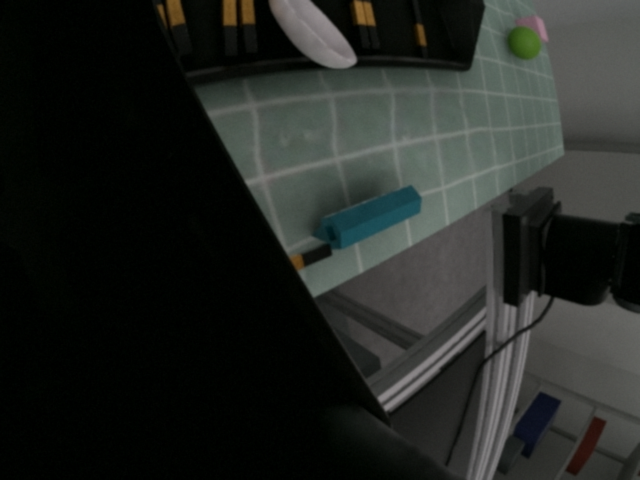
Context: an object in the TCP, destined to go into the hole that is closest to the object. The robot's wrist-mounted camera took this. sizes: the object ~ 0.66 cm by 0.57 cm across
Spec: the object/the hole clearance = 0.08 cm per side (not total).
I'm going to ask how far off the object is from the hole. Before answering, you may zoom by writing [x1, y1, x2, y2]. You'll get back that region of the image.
[260, 200, 360, 300]
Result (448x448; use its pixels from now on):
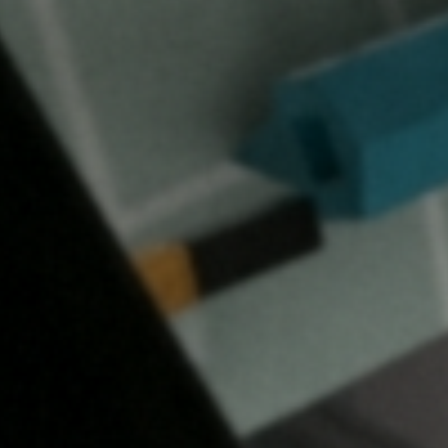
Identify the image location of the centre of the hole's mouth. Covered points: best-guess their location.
(318,151)
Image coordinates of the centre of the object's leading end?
(308,219)
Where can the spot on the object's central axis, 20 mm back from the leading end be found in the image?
(159,279)
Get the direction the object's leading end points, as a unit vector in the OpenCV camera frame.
[0.76, -0.28, 0.59]
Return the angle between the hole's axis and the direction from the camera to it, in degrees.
63 degrees
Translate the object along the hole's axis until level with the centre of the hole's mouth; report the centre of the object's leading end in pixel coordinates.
(340,205)
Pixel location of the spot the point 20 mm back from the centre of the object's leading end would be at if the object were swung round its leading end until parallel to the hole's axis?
(148,291)
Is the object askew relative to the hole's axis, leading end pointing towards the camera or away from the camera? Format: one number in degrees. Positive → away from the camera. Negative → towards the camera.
11
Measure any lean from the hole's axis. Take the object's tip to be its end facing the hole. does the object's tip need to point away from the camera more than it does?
no
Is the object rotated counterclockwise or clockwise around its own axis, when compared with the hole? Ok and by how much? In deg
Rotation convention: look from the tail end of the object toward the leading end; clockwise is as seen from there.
Hard to tell from this view: somewhere between 12 degrees clockwise and 22 degrees counterclockwise. A closer look or another angle would help.
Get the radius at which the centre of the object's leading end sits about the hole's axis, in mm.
6.4 mm
